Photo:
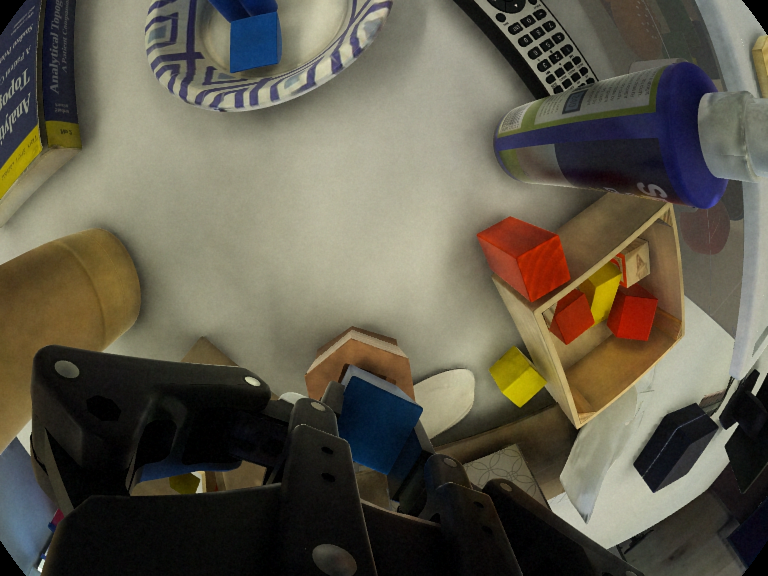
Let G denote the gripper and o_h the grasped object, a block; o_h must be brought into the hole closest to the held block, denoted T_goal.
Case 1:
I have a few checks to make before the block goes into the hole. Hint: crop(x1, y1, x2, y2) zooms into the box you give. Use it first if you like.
crop(290, 330, 470, 510)
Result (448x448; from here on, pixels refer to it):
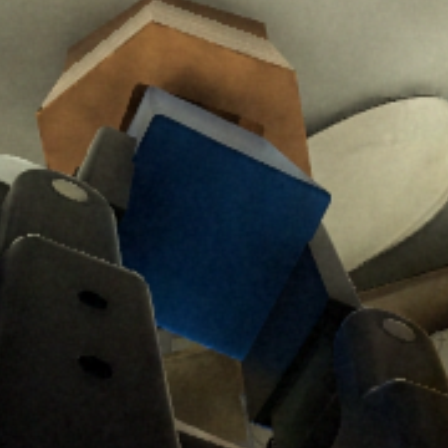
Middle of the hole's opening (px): x=178, y=166
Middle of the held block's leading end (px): x=180, y=171
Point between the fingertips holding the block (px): x=191, y=220
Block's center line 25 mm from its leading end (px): x=187, y=194
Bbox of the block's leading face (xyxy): [90, 82, 270, 257]
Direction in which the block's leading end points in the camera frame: [-0.12, 0.18, 0.98]
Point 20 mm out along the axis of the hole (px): x=180, y=196
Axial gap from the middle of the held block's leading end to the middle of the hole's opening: 3 mm
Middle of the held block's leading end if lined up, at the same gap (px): x=178, y=170
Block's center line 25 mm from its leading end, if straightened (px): x=183, y=212
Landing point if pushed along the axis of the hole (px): x=180, y=168
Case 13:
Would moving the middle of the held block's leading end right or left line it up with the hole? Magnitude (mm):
0 mm
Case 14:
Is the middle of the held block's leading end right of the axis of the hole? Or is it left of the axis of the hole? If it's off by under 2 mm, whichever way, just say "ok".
ok
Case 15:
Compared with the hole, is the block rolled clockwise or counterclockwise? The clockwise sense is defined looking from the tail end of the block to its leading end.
Clockwise
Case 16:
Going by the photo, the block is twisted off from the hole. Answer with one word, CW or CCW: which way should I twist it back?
CCW
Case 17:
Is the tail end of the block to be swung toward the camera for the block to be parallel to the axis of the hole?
No
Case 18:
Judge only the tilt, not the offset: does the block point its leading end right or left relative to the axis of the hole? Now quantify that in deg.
2.5° left
